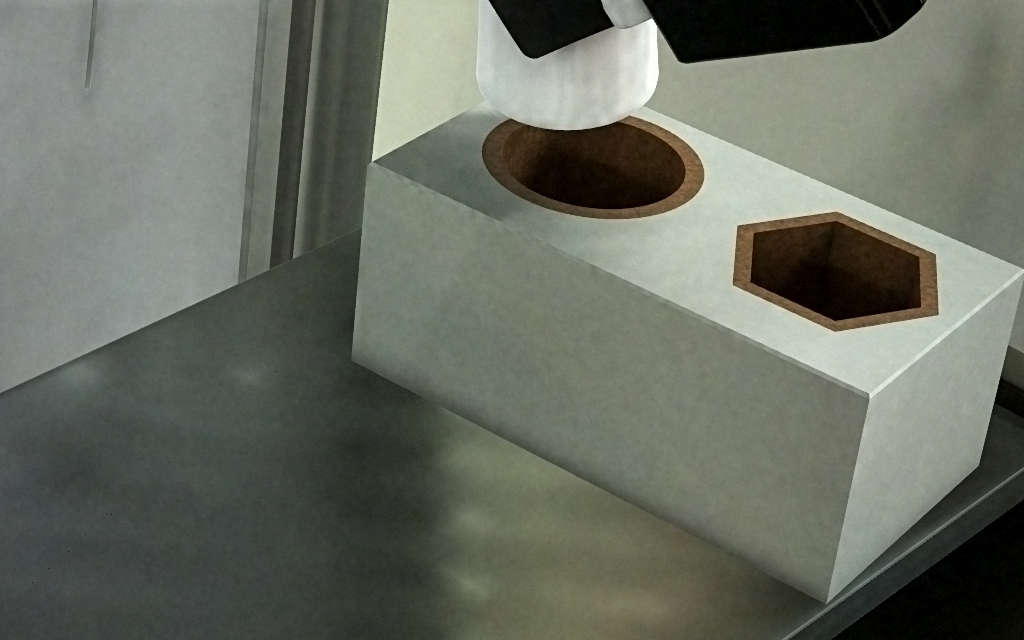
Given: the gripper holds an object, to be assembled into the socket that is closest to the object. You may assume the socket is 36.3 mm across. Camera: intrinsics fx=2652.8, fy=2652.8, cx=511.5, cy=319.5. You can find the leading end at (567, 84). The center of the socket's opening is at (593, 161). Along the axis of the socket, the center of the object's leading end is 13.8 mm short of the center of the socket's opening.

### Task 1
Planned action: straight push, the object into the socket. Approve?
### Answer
No. Swing the object's tail end 6° to the right and 6° further from the camera, pivoting on its leading end. Move the object 7 mm to the right and 4 mm nearer to the camera. Then push it straight in.
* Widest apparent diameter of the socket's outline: 186 px
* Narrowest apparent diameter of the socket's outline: 90 px
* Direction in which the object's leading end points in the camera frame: [0.01, 0.78, 0.62]
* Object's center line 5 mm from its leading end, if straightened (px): (570, 61)
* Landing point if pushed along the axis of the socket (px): (559, 146)
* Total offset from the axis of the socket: 8 mm
